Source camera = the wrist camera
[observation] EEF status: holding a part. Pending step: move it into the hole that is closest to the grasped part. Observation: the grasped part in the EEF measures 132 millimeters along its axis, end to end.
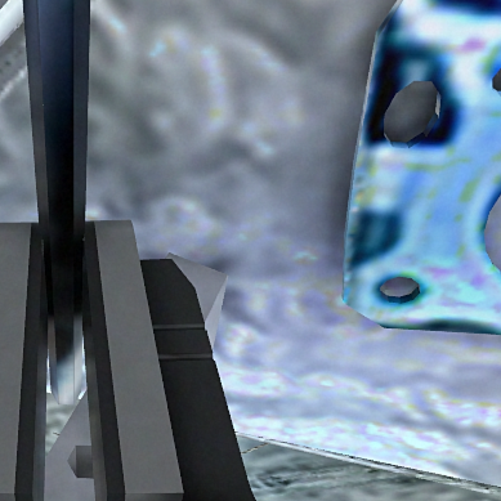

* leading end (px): (66, 391)
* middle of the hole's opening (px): (85, 461)
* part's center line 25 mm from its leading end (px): (64, 332)
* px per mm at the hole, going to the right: 5.0
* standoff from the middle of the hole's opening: 13 mm
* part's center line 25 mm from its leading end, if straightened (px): (62, 309)
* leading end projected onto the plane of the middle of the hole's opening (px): (67, 425)

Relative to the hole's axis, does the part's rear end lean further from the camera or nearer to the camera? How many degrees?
10 degrees nearer

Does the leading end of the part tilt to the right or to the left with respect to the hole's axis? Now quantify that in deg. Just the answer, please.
1 degree left

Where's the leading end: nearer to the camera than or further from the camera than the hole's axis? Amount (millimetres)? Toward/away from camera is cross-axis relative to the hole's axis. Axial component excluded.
7 mm further

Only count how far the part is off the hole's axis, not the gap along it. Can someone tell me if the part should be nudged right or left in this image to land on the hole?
It should be nudged right.
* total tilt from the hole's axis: 10 degrees
